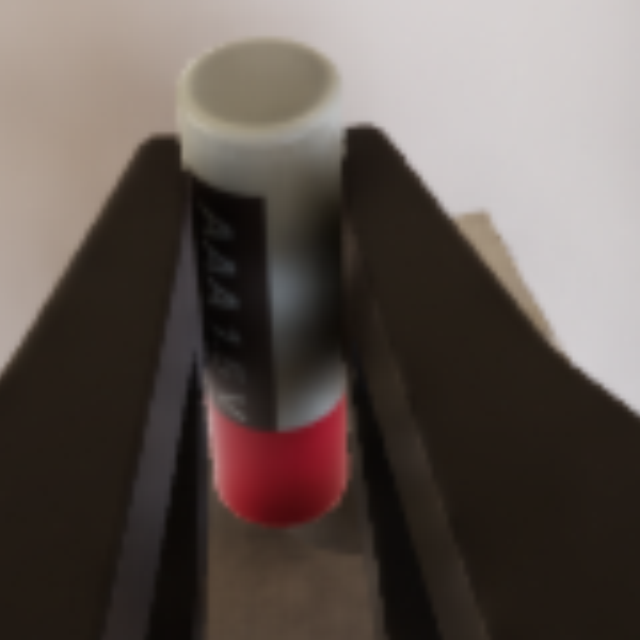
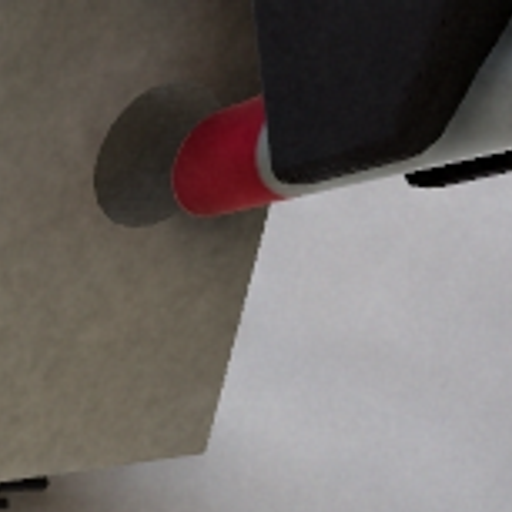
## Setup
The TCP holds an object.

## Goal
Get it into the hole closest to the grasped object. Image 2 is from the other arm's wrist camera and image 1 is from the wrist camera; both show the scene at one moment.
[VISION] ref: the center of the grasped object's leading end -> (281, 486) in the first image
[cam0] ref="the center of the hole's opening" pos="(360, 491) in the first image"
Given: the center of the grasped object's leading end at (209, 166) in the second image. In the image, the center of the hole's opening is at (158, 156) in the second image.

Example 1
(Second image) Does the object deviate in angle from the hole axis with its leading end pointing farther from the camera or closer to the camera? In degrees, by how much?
farther, 1 degree
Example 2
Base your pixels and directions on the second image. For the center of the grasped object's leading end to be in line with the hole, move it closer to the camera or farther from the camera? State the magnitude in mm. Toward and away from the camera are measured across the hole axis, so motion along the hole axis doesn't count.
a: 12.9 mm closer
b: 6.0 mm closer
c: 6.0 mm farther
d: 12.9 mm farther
b
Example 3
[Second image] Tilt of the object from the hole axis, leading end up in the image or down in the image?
down
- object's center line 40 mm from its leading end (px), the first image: (262, 131)
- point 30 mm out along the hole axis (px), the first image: (347, 202)
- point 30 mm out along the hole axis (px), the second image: (367, 143)
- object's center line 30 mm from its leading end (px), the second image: (453, 94)
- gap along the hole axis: 0.4 mm
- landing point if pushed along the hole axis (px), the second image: (207, 166)
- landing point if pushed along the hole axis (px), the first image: (282, 489)
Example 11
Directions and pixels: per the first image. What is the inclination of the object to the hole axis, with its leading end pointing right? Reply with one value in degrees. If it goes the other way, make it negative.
-1
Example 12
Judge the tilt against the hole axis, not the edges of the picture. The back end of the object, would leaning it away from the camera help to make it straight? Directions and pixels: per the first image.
Yes
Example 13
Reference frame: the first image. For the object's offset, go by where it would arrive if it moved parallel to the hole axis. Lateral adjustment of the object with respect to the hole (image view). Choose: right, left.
Right
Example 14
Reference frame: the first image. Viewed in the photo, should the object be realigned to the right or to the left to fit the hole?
Right
